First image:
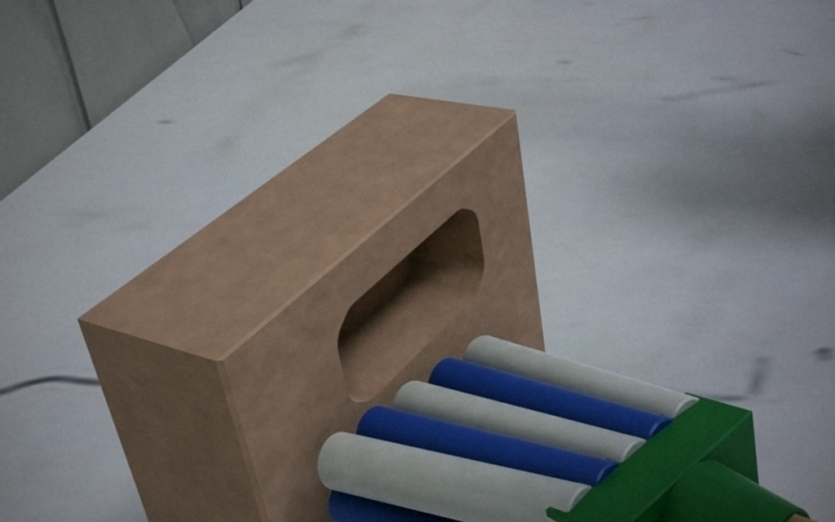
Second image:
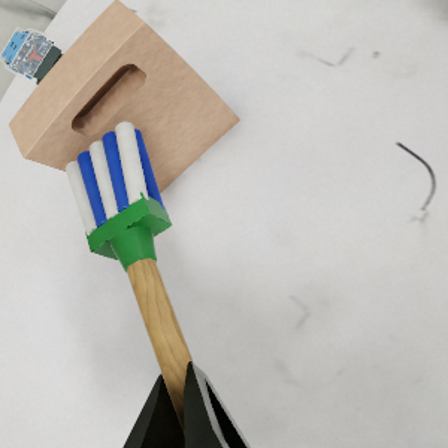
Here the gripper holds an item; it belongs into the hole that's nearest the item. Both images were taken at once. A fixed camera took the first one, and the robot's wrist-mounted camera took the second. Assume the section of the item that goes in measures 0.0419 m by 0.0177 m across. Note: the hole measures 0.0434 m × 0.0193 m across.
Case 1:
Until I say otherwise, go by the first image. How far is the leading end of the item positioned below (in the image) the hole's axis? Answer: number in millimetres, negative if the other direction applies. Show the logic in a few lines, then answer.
Leading end at (413,424), hole at (416,301)
Gap along the axis ≈ 11.2 mm
Pushed straight in, it lands at (358,408)
Its miss has a component of 117.8 px toward the bottom of the picture
Scale that way ≈ 5.9 px/mm
Offset = 117.8 / 5.9 = 20.0 mm
So: 20.0

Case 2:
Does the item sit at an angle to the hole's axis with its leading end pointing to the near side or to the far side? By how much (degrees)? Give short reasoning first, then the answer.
If it were straight, the item would be seen about 59° from end-on
It's seen about 48° from end-on
Its back end leans 59 - 48 = 11° to the near side, so its leading end points to the far side
So: 11° to the far side

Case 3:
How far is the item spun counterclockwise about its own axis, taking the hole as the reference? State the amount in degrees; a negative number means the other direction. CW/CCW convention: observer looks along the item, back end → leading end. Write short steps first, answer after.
Across its leading end, its midline runs from (404,383) to (422,465)
Matched to the hole, that would run from (401,384) to (424,463)
So it's rolled about 4° clockwise
So: -4

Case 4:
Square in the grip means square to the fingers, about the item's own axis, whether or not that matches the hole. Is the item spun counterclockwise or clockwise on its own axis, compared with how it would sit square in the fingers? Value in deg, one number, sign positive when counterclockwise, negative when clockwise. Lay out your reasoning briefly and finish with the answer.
Across its leading end, its midline runs from (404,383) to (422,465)
Square in the fingers, that would run from (403,383) to (422,465)
So it's rolled about 1° clockwise
So: -1

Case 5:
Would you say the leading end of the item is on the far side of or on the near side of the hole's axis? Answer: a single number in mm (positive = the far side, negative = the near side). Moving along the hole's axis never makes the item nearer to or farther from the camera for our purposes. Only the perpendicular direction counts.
-8.8
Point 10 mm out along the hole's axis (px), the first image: (465,313)
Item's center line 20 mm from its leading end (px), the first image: (505,459)
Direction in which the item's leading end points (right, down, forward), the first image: [-0.70, -0.17, 0.69]
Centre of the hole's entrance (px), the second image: (108,101)
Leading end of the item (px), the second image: (102,149)
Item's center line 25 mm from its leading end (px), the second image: (114,187)
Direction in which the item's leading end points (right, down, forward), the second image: [-0.35, -0.88, 0.31]
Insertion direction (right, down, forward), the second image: [-0.52, -0.81, 0.28]
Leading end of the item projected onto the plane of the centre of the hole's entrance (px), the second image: (93,136)
